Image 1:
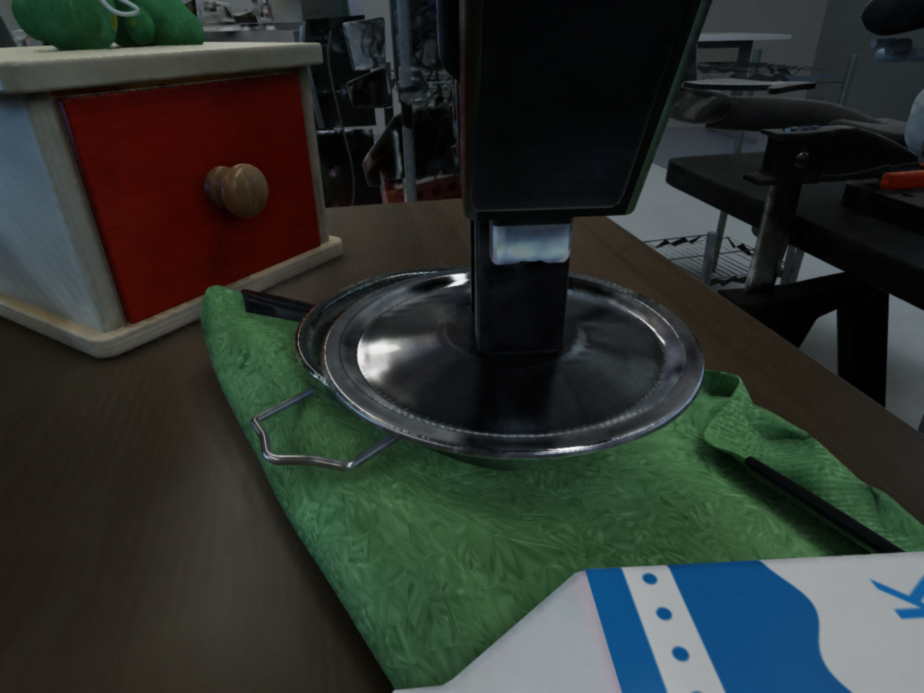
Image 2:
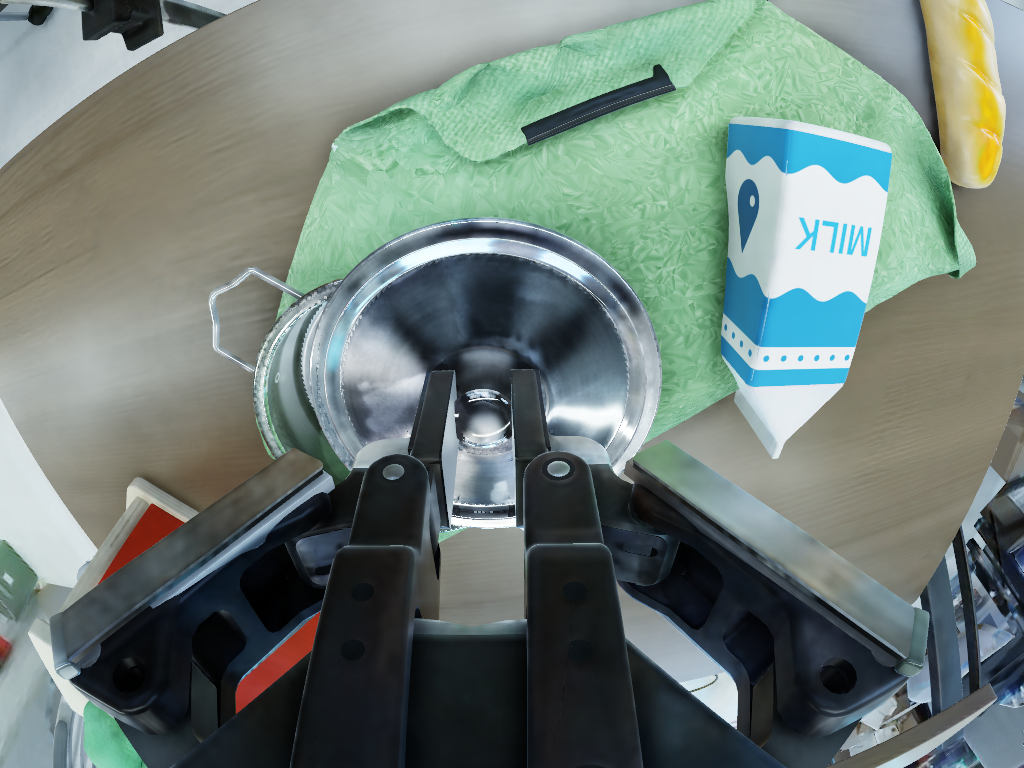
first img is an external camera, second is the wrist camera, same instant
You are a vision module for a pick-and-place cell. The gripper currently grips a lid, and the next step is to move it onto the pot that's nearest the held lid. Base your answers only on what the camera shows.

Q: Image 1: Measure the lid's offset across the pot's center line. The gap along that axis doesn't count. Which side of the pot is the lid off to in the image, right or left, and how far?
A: Right, 16.3 mm
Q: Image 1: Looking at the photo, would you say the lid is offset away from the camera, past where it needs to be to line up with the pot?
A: No
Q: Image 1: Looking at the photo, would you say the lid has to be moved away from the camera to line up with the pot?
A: Yes
